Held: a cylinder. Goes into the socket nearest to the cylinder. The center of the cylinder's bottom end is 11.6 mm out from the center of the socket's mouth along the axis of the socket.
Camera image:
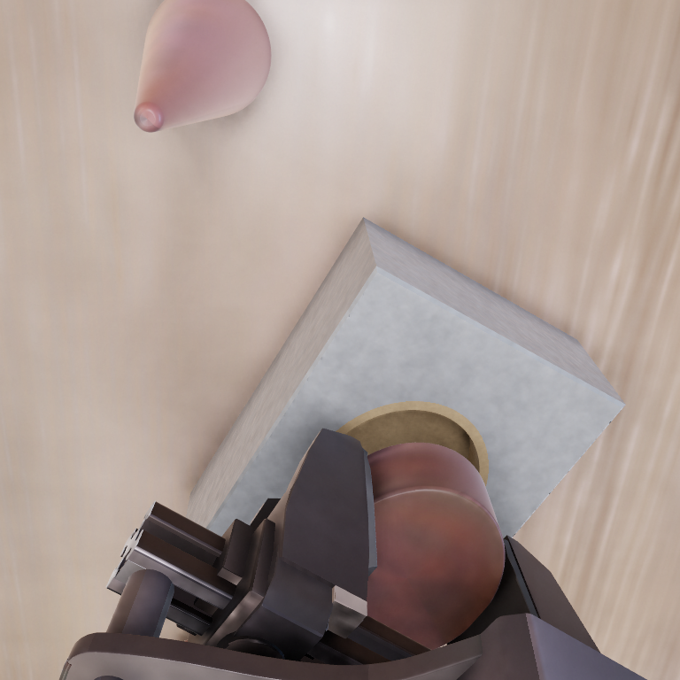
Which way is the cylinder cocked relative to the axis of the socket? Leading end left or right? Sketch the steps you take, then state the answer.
Leading end at (399, 524)
10 mm back along its center line: (403, 554)
If it were straight, that would be at (405, 557)
The difference has a component of 1.5 px left
At about 5.11 px/mm, that's 1.5 / 5.11 = 0.3 mm
Its back end leans asin(0.3 / 10) = 2° that way, so its leading end points right
=> Right
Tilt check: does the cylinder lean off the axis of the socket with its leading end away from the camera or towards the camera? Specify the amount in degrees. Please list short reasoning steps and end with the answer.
Leading end at (399, 524)
10 mm back along its center line: (403, 554)
If it were straight, that would be at (405, 557)
The difference has a component of 3.7 px towards the camera
At about 3.95 px/mm, that's 3.7 / 3.95 = 0.9 mm
Its back end leans asin(0.9 / 10) = 5° that way, so its leading end points away from the camera
=> Away, 5°
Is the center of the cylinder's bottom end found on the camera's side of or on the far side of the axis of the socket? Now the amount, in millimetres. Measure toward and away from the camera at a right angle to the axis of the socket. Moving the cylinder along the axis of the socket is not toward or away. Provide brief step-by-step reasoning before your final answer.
Leading end at (399, 524), socket at (393, 489)
Gap along the axis ≈ 11.6 mm
Pushed straight in, it lands at (393, 490)
Its miss has a component of 1.4 px away from the camera
Scale that way ≈ 3.67 px/mm
Offset = 1.4 / 3.67 = 0.4 mm
=> Far side, 0.4 mm
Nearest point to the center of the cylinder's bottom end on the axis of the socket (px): (399, 523)
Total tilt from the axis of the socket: 6°
